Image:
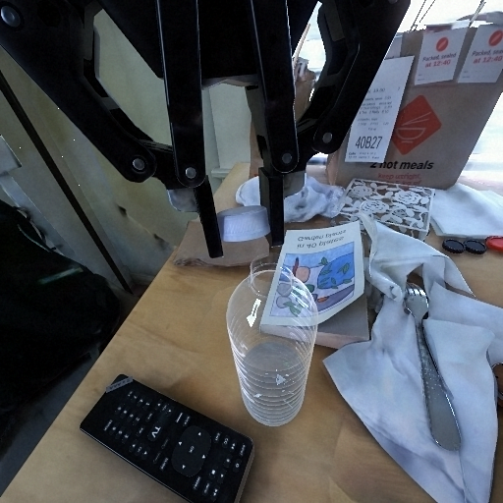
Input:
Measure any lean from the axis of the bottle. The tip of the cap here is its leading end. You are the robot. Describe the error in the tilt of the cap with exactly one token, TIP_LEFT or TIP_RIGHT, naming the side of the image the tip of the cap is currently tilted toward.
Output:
TIP_RIGHT
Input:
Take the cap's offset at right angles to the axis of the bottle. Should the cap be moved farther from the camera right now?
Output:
No
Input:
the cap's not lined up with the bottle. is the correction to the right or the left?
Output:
to the right
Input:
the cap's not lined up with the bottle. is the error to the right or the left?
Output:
to the left
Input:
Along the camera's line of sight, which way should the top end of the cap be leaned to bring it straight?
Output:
Toward the camera
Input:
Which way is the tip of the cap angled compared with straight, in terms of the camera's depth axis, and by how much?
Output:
Toward the camera, 22°
